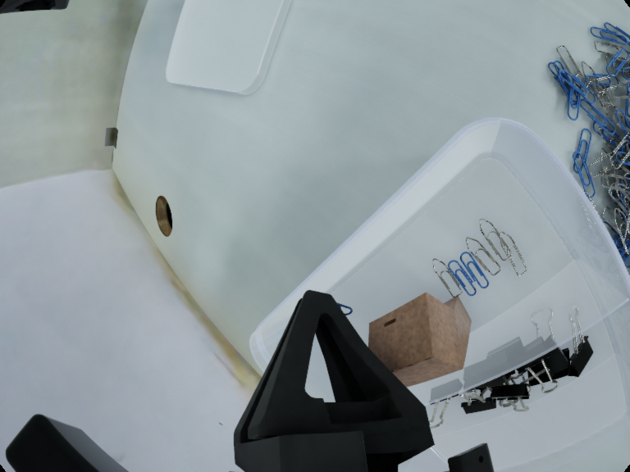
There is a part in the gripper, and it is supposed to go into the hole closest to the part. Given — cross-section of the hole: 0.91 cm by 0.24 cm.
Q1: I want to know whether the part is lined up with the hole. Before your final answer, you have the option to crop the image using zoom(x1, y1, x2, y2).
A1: zoom(330, 260, 430, 360)
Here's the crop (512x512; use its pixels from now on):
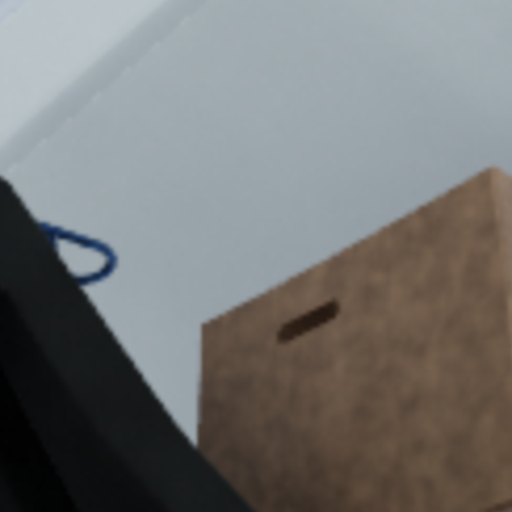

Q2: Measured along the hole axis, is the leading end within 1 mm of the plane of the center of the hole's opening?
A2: No

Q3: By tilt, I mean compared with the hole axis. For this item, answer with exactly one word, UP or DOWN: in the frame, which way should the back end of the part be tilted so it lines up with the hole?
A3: UP

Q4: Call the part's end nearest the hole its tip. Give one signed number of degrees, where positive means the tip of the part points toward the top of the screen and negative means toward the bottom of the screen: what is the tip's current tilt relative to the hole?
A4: 8
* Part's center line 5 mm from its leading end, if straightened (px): (76, 254)
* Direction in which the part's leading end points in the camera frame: [0.90, 0.37, 0.21]
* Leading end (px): (111, 271)

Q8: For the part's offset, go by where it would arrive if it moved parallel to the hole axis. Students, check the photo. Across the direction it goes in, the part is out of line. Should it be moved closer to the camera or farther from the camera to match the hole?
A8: Closer
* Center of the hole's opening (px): (307, 321)

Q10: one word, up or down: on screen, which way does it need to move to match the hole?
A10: up

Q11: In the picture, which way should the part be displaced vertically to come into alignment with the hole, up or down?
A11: Up
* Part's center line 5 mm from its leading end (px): (71, 258)
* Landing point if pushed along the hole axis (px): (245, 336)
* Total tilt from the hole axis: 10°
